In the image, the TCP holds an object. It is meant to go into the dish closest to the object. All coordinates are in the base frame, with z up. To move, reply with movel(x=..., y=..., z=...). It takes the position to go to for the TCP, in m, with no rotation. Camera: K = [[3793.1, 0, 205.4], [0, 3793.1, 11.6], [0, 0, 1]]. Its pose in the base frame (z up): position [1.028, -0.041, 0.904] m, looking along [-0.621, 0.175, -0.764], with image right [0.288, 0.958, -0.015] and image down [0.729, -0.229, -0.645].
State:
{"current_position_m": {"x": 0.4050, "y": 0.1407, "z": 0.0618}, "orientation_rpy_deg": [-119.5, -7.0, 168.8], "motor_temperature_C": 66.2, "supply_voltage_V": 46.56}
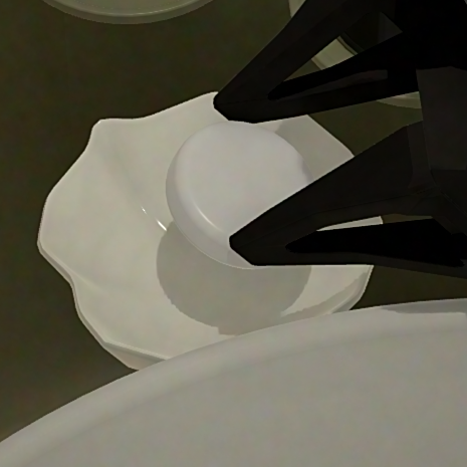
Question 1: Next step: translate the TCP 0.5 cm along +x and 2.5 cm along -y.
movel(x=0.4100, y=0.1157, z=0.0618)
